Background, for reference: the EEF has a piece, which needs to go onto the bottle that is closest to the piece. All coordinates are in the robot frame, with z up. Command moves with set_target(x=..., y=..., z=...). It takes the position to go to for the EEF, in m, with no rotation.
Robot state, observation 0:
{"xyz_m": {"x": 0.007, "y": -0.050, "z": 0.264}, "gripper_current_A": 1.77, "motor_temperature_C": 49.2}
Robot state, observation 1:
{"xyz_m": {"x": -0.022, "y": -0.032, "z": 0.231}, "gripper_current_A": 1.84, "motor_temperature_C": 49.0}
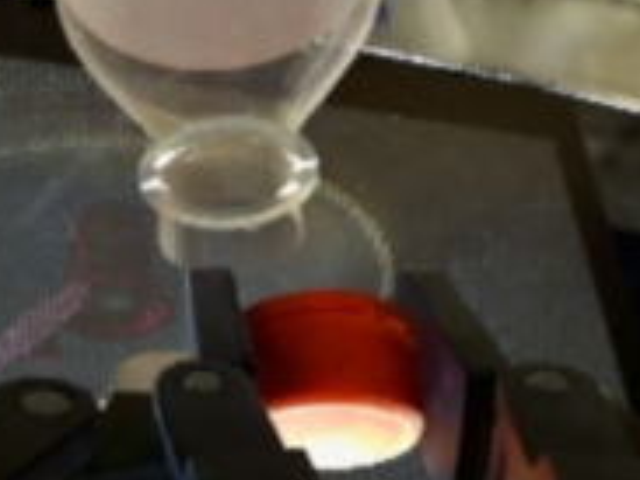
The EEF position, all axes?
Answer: {"x": -0.022, "y": -0.032, "z": 0.231}

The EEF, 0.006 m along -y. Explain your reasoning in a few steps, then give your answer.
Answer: Now at {"x": -0.022, "y": -0.032, "z": 0.231}
Move by {"x": 0.000, "y": -0.006, "z": 0.000}
x: -0.022 + 0.000 = -0.022
y: -0.032 - 0.006 = -0.038
z: 0.231 + 0.000 = 0.231
Answer: set_target(x=-0.022, y=-0.038, z=0.231)

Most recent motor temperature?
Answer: 49.0 C
